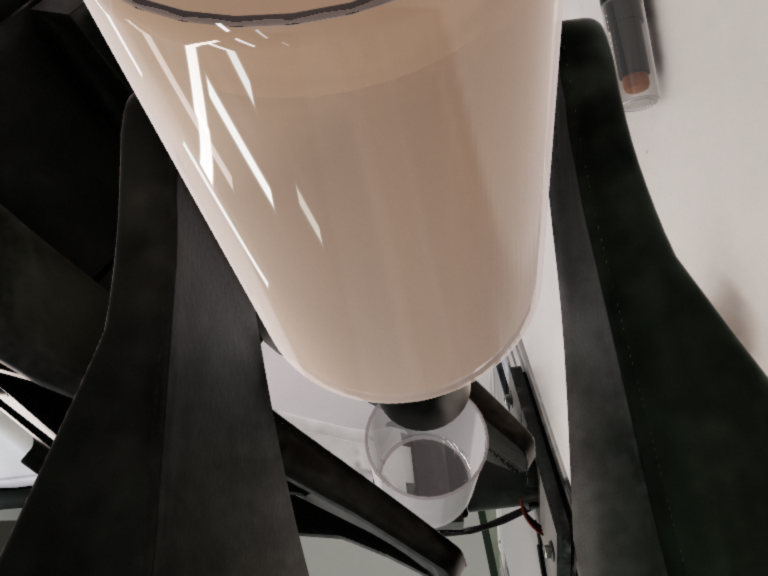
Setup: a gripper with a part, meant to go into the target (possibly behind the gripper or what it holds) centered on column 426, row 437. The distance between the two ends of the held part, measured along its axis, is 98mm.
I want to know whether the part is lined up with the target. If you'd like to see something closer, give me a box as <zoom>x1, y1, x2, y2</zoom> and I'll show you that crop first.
<zoom>210, 110, 630, 530</zoom>
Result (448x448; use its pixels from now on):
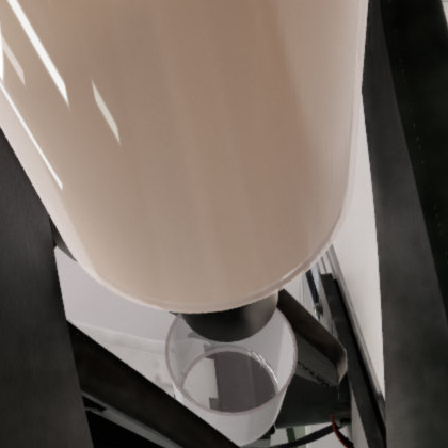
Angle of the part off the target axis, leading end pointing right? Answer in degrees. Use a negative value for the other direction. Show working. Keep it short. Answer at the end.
Leading end at [228, 298]
50 mm back along its center line: [190, 123]
If it were straight, that would be at [235, 118]
The difference has a component of 45.2 px left
At about 8.87 px/mm, that's 45.2 / 8.87 = 5.1 mm
Its rear end leans asin(5.1 / 50) = 6° that way, so its leading end points right
=> 6
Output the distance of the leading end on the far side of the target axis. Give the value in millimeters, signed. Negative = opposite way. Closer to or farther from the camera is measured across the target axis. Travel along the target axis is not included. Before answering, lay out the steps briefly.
Leading end at [228, 298], target at [230, 349]
Gap along the axis ≈ 11.2 mm
Pushed straight in, it lands at [227, 324]
Its miss has a component of 25.1 px farther from the camera
Scale that way ≈ 5.48 px/mm
Offset = 25.1 / 5.48 = 4.6 mm
=> 4.6
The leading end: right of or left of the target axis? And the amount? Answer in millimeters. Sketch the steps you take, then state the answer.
Leading end at [228, 298], target at [230, 349]
Gap along the axis ≈ 11.2 mm
Pushed straight in, it lands at [227, 324]
Its miss has a component of 4.7 px left
Scale that way ≈ 5.8 px/mm
Offset = 4.7 / 5.8 = 0.8 mm
=> 0.8 mm left
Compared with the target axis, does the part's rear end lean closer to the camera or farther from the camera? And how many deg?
1° closer
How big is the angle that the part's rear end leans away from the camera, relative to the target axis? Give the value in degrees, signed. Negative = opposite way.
-1
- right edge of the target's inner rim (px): [294, 353]
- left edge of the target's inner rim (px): [168, 346]
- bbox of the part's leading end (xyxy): [179, 253, 278, 345]
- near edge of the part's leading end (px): [226, 345]
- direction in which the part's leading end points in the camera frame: [0.13, 0.50, 0.86]
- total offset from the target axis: 4.7 mm
